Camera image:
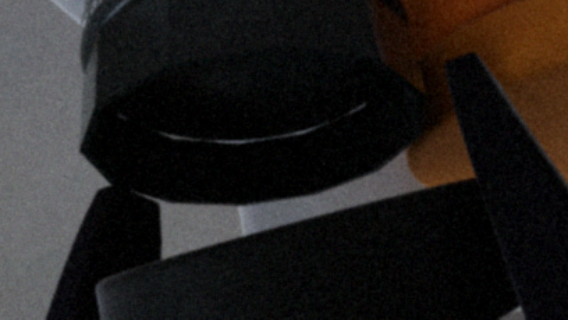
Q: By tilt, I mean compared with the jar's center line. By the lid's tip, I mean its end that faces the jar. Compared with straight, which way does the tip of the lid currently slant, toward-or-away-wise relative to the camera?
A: Toward the camera
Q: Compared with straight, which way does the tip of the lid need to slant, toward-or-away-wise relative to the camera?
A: Away from the camera
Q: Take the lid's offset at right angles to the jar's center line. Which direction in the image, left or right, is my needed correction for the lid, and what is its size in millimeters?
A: Left, 6 mm
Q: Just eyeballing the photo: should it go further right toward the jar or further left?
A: It should go further left.
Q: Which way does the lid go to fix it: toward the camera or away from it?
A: Toward the camera, 3 mm.
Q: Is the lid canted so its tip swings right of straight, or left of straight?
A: Left
